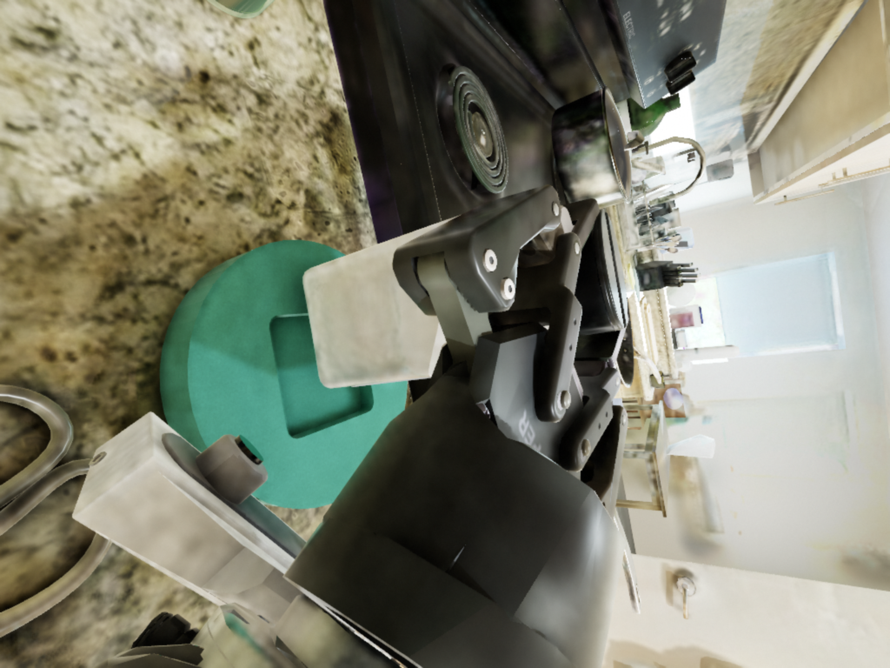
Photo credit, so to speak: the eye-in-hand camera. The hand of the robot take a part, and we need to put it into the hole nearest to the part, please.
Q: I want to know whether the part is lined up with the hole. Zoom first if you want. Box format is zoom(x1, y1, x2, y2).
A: zoom(190, 40, 710, 560)
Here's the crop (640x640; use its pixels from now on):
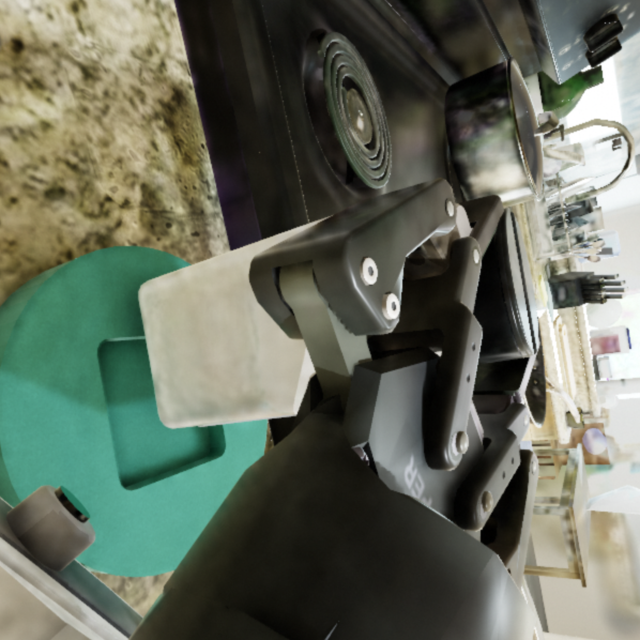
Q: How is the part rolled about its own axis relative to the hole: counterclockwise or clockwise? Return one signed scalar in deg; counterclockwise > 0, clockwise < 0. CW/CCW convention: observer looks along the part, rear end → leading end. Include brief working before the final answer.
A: Across its leading end, its midline runs from (188, 288) to (210, 417)
Matched to the hole, that would run from (187, 288) to (211, 416)
So it's rolled about 1° clockwise
Final answer: -1
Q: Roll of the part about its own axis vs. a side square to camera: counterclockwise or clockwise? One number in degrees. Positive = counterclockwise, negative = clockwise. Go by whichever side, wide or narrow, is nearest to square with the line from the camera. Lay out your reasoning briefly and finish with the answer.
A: Across its leading end, its midline runs from (188, 288) to (210, 417)
Square to the camera, that would run from (183, 288) to (214, 415)
So it's rolled about 5° clockwise
Final answer: -5
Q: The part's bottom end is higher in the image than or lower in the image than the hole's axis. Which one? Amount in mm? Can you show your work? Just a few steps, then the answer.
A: Leading end at (199, 352), hole at (169, 403)
Gap along the axis ≈ 12.6 mm
Pushed straight in, it lands at (183, 355)
Its miss has a component of 45.5 px toward the top of the picture
Scale that way ≈ 1.82 px/mm
Offset = 45.5 / 1.82 = 25.0 mm
Final answer: 25.0 mm higher
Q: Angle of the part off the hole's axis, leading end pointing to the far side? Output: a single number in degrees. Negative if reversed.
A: -1
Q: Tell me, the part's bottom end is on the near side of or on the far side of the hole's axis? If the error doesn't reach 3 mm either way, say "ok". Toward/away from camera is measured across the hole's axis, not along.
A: far side
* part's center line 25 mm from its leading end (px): (233, 344)
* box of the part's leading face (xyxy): [133, 284, 251, 430]
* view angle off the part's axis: 46°
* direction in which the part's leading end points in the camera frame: [-0.84, 0.15, 0.52]
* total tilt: 1°
